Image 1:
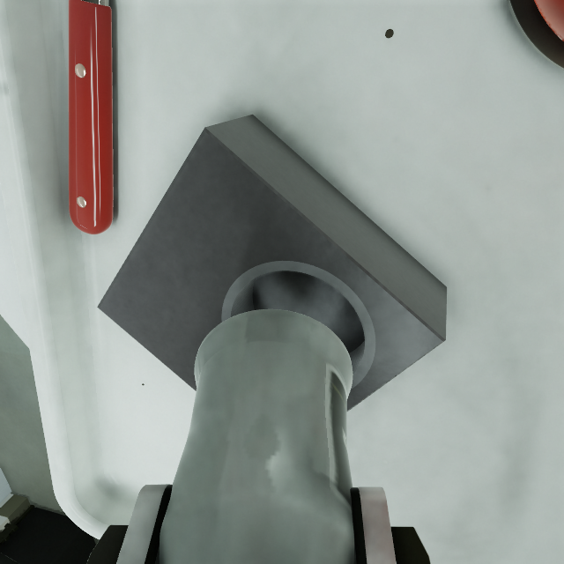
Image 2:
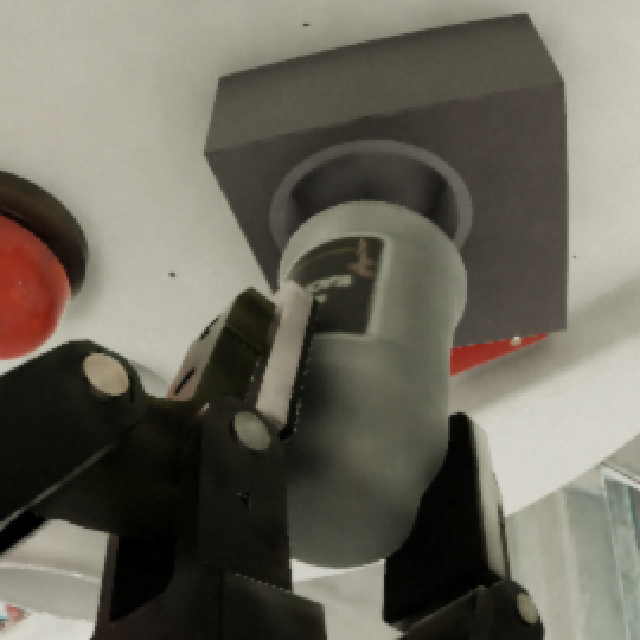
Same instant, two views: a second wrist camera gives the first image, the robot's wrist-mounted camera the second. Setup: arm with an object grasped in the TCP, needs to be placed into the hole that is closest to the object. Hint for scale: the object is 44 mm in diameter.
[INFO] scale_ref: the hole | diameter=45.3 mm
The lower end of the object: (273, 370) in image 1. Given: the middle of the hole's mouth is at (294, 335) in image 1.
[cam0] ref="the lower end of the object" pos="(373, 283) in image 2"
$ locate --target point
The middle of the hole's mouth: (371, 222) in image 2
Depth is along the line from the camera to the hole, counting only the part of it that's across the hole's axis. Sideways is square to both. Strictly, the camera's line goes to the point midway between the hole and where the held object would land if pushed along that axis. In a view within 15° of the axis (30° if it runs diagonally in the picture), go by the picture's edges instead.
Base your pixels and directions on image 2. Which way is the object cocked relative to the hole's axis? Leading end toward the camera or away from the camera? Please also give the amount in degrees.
15° away

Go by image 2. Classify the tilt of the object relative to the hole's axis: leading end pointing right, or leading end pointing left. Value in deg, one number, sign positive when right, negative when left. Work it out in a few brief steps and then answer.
Leading end at (373, 283)
50 mm back along its center line: (342, 436)
If it were straight, that would be at (382, 477)
The difference has a component of 37.2 px left
At about 5.38 px/mm, that's 37.2 / 5.38 = 6.9 mm
Its rear end leans asin(6.9 / 50) = 8° that way, so its leading end points right
=> 8

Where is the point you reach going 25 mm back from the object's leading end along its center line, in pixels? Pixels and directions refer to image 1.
(267, 443)

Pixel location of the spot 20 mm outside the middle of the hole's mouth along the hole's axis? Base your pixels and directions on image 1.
(273, 371)

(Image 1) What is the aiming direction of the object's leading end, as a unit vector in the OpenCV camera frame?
[0.04, -0.53, 0.85]

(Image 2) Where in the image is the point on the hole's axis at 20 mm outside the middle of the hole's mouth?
(375, 280)

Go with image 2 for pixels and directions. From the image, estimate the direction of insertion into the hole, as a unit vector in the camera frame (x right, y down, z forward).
[0.04, -0.81, 0.59]

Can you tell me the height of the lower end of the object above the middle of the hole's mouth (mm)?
20.6

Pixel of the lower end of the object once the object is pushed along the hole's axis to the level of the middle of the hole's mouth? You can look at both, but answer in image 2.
(369, 223)

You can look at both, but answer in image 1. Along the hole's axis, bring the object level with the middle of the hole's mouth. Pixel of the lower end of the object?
(295, 333)
